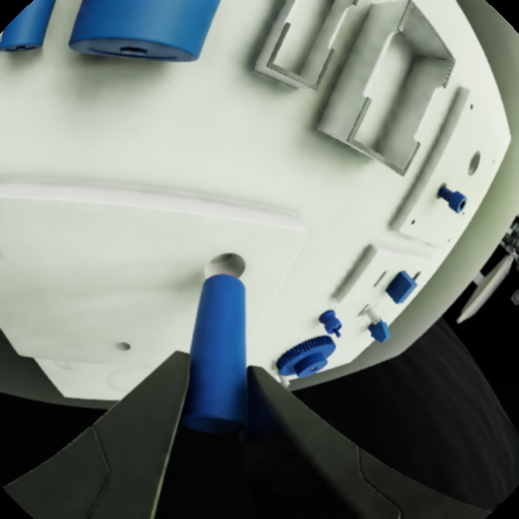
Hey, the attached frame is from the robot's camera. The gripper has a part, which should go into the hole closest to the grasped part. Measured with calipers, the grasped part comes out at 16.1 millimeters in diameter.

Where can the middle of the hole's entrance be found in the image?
(225,269)
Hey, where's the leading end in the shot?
(223,290)
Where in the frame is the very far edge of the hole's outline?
(229,283)
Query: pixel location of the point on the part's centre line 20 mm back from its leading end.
(219,333)
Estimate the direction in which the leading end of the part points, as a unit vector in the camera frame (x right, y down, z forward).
[-0.05, -0.57, 0.82]
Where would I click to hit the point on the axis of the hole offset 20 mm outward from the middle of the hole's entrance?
(238,307)
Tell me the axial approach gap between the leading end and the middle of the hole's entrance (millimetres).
11.3
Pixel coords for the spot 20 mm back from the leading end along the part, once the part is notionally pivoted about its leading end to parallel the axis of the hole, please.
(239,335)
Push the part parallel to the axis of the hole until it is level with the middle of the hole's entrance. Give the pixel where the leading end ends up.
(217,269)
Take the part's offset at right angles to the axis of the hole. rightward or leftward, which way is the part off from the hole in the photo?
leftward
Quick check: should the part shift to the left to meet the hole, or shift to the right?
It should shift to the right.
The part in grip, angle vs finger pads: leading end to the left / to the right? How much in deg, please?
0°
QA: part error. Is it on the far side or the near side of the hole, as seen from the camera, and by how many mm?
Near side, 1.3 mm
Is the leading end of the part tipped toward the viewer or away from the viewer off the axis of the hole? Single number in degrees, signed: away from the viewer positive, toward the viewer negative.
+10
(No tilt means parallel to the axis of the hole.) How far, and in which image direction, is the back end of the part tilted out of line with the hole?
16° to the left
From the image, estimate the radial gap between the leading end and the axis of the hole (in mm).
3.3
